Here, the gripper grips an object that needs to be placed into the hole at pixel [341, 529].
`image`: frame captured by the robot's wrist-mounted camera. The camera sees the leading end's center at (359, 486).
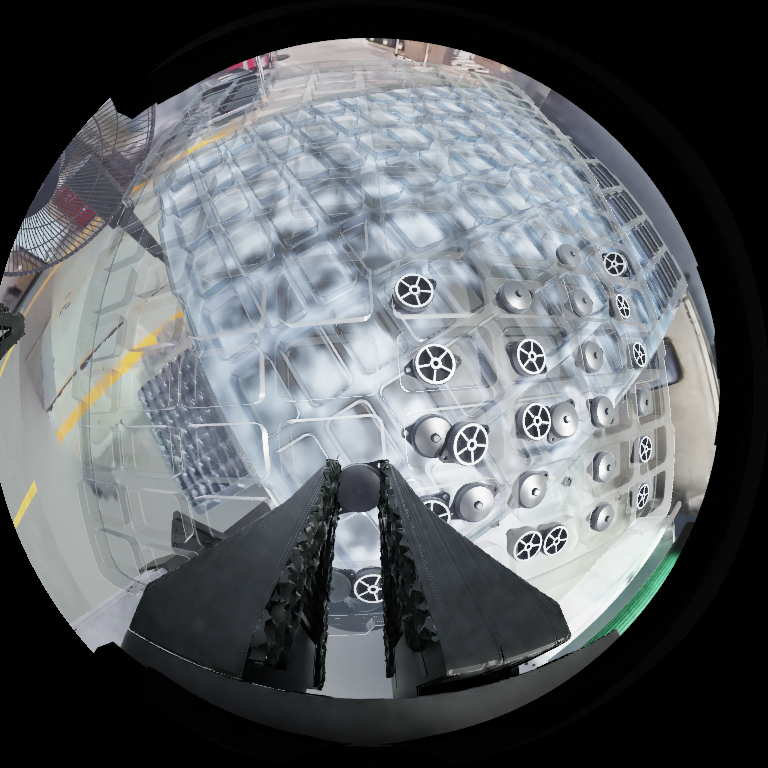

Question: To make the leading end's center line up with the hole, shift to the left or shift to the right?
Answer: left
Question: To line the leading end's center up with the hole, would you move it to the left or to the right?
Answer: left
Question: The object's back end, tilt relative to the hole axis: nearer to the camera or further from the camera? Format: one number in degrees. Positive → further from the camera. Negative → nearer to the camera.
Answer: -2
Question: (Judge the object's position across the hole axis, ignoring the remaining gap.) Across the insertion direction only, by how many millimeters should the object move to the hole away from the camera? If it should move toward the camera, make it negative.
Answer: +20.4 mm
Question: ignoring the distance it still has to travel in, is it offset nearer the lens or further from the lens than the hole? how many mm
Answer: nearer the lens, 20.4 mm
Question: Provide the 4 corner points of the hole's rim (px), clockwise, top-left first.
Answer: (287, 500), (390, 494), (395, 552), (296, 557)
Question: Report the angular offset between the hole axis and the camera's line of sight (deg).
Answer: 23
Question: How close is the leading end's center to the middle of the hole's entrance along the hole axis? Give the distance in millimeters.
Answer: 3.2 mm
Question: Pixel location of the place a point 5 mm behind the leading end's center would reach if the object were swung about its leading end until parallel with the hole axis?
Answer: (359, 489)
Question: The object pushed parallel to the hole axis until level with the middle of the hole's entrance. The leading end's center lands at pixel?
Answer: (359, 484)
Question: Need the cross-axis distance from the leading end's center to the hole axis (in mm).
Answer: 20.9
